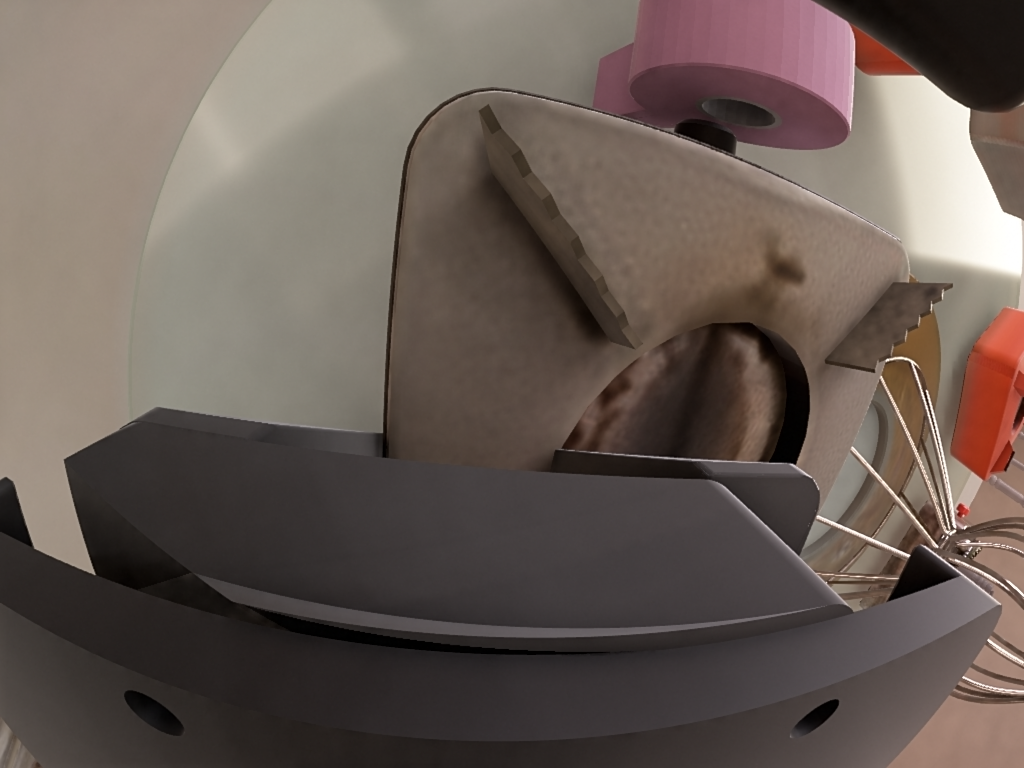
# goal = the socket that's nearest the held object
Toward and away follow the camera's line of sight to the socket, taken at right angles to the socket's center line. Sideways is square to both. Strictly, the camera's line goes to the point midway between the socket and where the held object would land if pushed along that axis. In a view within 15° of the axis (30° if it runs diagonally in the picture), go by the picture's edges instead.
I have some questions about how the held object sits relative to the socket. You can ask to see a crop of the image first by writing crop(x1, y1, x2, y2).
crop(580, 90, 910, 420)
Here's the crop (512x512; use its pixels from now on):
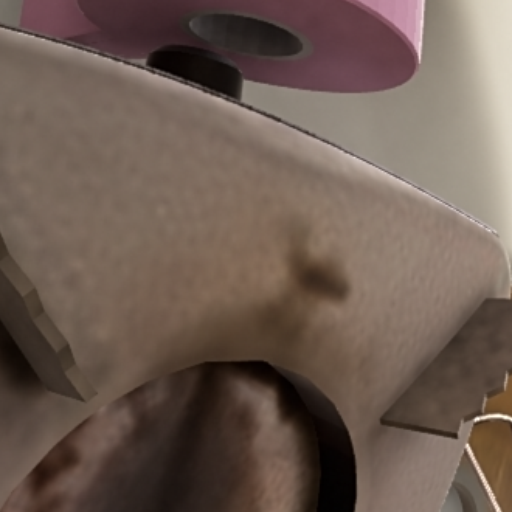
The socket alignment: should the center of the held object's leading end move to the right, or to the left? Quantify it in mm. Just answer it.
Right, 9.1 mm
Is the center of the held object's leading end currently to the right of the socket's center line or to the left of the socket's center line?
Left
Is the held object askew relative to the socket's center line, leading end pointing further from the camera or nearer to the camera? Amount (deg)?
Nearer, 3°
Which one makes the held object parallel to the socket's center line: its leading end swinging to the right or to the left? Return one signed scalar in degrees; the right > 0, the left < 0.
-1
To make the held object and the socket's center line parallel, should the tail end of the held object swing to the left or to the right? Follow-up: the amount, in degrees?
Right, 1°
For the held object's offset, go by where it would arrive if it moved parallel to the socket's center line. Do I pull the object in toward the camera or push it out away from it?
Pull it in toward the camera, 7.9 mm.
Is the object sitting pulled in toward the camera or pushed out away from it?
Pushed out away from the camera, 7.9 mm.
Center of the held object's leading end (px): [197, 56]
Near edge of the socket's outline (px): [250, 17]
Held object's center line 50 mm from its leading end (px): [151, 290]
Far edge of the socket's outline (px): [242, 52]
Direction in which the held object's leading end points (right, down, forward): [0.15, -0.91, -0.39]
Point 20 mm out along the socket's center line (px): [232, 132]
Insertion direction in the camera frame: [0.15, -0.93, -0.33]
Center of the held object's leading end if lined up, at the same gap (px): [243, 55]
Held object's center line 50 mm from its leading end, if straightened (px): [156, 292]
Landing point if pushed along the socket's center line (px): [199, 38]
